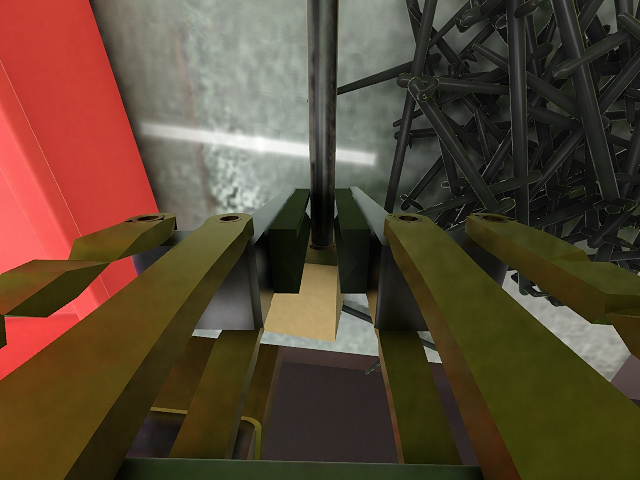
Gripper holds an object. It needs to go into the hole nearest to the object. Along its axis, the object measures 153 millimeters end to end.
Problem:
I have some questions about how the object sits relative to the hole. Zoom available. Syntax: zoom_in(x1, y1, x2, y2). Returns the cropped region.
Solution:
zoom_in(270, 160, 390, 280)
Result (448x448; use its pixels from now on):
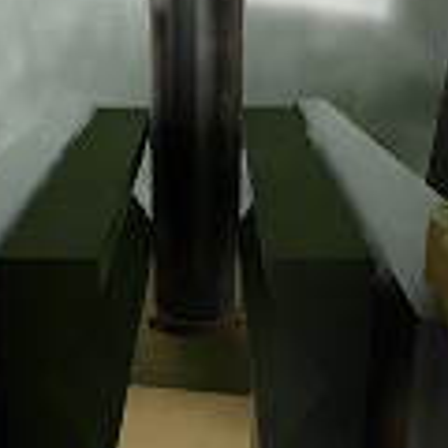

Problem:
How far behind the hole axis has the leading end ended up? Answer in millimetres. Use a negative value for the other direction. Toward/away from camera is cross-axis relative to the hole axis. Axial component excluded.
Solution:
-1.5

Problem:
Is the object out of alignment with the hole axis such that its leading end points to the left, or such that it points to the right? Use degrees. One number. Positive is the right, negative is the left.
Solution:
+0.3

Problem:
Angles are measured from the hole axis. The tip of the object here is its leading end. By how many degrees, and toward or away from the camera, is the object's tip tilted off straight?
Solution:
3.4 degrees, away from the camera.

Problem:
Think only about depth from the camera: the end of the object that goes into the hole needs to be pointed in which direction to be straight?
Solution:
Toward the camera
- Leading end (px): [195, 314]
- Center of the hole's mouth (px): [194, 322]
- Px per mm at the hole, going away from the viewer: 2.5
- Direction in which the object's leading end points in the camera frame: [0.00, 0.91, 0.41]
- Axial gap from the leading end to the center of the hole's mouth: 2.0 mm
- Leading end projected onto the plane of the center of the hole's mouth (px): [195, 326]
